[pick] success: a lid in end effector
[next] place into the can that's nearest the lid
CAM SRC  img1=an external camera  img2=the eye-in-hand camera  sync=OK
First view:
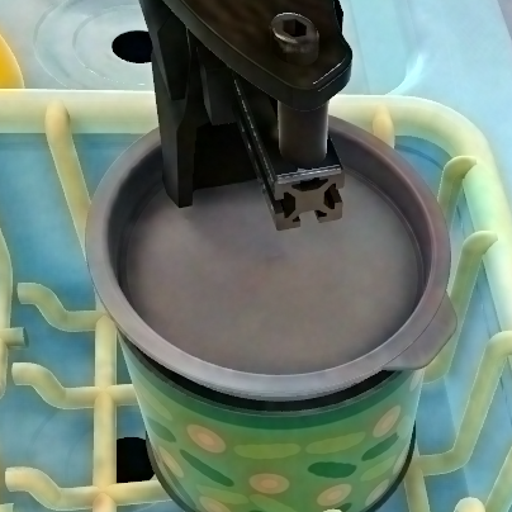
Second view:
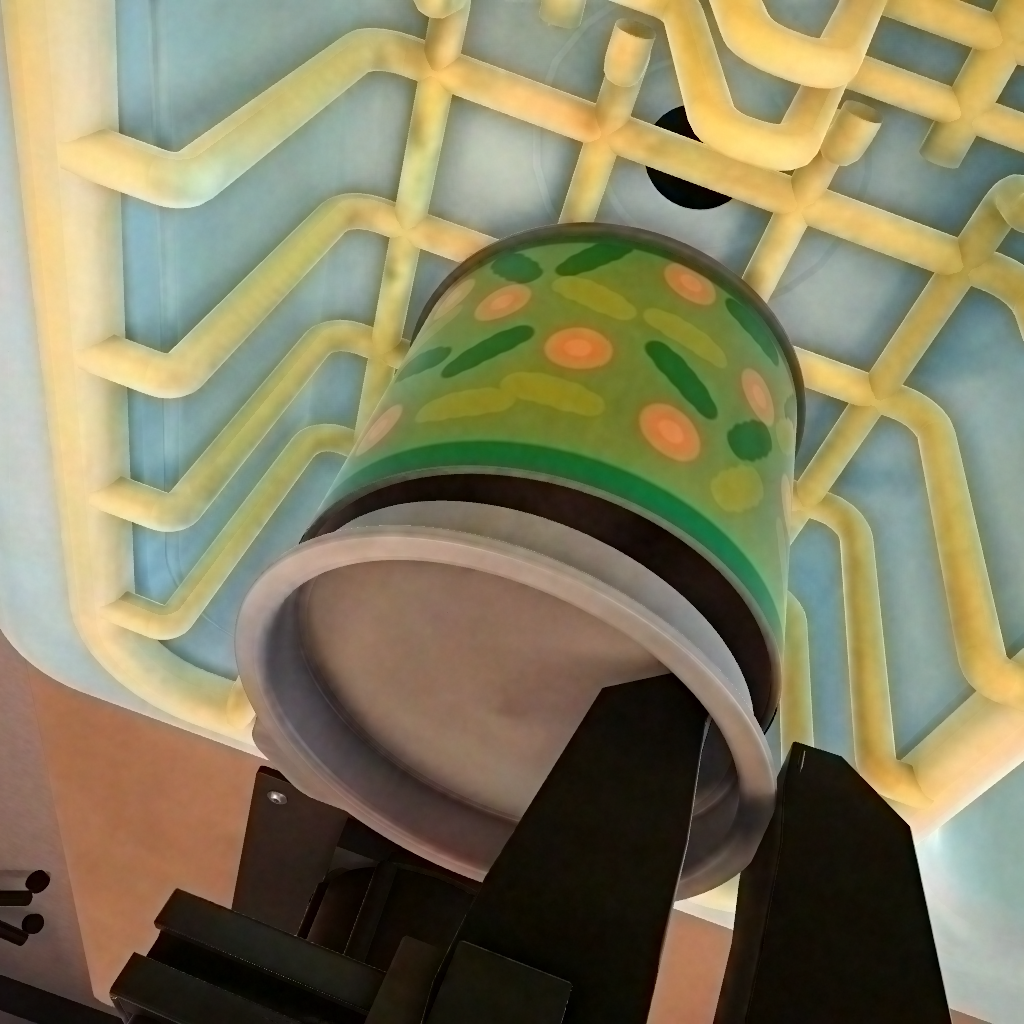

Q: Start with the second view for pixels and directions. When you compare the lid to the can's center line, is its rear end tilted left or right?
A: Left
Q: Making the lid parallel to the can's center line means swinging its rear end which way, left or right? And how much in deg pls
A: 5.2° right
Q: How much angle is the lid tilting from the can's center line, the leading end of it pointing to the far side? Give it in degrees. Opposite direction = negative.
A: 0.4
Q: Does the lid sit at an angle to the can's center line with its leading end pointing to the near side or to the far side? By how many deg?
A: 0.4° to the far side
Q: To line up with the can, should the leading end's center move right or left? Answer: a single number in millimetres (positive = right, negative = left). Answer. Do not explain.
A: 0
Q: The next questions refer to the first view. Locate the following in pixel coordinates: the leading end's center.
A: [277, 269]
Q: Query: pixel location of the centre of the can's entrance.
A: [279, 282]
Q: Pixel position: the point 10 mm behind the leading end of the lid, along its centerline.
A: [275, 236]
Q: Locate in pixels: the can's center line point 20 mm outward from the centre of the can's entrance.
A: [275, 208]
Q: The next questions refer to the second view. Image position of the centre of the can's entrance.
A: [524, 657]
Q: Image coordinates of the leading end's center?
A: [513, 682]
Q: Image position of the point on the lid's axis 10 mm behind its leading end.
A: [486, 747]
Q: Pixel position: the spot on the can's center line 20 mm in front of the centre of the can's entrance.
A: [483, 793]
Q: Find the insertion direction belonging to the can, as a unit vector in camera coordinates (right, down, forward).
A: [0.24, -0.66, 0.71]
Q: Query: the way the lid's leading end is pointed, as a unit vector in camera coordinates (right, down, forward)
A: [0.32, -0.63, 0.71]
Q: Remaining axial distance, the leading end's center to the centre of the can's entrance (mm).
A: 4 mm
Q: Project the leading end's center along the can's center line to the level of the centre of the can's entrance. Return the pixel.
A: [522, 655]
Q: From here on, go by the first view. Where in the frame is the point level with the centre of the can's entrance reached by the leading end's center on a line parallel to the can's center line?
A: [277, 284]
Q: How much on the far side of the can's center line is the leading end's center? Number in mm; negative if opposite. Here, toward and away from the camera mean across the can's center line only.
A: 0
